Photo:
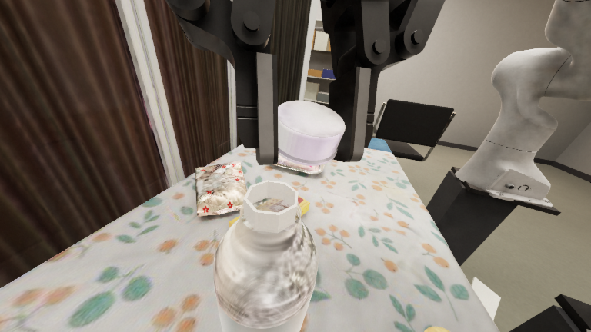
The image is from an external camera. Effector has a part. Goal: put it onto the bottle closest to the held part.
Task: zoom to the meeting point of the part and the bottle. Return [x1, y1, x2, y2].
[190, 80, 370, 260]
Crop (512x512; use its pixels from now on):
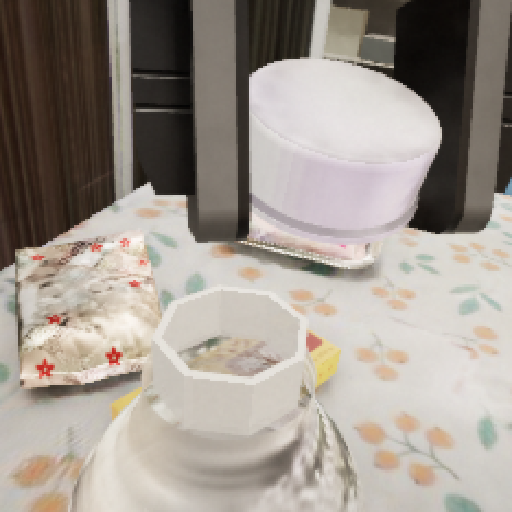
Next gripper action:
Tilt the part's upper end 4 degrees to the left and 15 degrees away from the viewer, pivoting on its leading end. Shift the part 12 mm to the left and 12 mm toward the viewer. Then slide it straight on.
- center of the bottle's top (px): (234, 328)
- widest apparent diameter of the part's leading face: 193 px
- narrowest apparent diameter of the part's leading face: 112 px
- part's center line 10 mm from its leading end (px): (337, 125)
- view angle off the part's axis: 55 degrees
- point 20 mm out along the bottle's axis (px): (241, 218)
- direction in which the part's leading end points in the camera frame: [-0.18, 0.71, 0.68]
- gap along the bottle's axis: 23 mm
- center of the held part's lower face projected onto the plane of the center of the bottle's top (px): (306, 295)
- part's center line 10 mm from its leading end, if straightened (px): (332, 117)
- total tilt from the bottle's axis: 16 degrees
